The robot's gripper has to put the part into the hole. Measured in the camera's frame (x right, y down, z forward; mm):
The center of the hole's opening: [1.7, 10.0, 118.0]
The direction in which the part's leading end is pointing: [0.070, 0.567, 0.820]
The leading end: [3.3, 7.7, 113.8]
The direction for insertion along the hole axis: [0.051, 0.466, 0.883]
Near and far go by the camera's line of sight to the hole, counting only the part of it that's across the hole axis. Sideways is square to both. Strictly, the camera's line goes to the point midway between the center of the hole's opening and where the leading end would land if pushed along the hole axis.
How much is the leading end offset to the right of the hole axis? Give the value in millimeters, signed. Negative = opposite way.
1.9

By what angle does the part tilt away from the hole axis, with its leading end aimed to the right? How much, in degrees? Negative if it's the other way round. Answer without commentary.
1

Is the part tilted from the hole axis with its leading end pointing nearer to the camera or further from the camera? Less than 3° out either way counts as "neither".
Nearer
